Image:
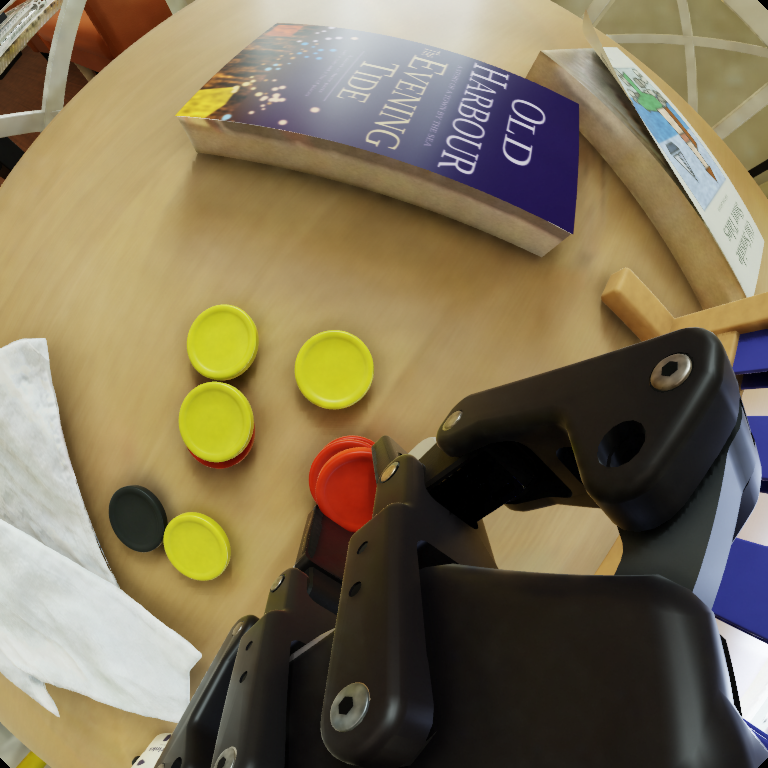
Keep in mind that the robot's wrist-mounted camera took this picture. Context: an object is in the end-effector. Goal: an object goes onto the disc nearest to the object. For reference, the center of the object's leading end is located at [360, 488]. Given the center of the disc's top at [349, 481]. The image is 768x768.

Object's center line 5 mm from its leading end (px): [361, 494]
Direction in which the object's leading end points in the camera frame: [-0.08, -0.12, 0.99]
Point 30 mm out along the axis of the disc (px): [350, 501]
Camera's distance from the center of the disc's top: 14.2 cm
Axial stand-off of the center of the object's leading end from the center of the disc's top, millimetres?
Can't tell exactly when looking along the axis: roughly 0 to 14 mm. A look from the side would settle it.
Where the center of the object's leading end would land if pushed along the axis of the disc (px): [360, 483]
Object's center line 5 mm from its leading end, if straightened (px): [361, 491]
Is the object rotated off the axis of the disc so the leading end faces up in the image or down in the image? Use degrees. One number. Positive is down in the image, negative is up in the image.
-11
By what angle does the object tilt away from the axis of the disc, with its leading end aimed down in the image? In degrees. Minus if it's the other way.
-11
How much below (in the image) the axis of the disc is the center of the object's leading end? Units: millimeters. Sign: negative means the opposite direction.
0.8
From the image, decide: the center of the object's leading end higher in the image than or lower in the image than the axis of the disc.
Lower
